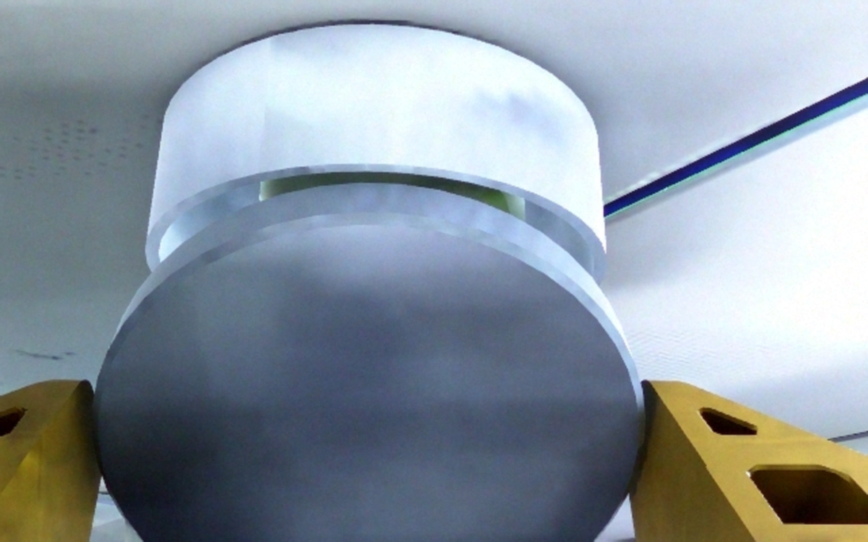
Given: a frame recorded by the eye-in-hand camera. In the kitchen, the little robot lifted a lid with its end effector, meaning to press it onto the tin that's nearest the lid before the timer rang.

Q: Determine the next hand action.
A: Swing the lid's tail end 35 degrees away from the camera, pivoting on its leading end. Move the lid 3.2 mm away from the camera. Then slide it straight on.
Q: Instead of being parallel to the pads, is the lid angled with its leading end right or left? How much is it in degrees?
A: Right, 1 degree
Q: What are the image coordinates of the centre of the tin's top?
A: (379,277)
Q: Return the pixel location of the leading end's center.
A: (373,416)
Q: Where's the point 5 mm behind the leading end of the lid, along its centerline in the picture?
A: (373,442)
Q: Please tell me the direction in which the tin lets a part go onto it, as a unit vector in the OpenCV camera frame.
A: [0.01, -0.92, 0.40]
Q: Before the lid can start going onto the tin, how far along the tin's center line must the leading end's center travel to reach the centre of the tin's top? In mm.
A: 21.3 mm
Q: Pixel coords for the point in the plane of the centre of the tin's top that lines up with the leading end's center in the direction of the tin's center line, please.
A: (378,268)
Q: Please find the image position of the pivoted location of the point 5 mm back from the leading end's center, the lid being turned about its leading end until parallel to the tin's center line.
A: (372,454)
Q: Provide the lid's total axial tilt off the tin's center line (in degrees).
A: 35 degrees
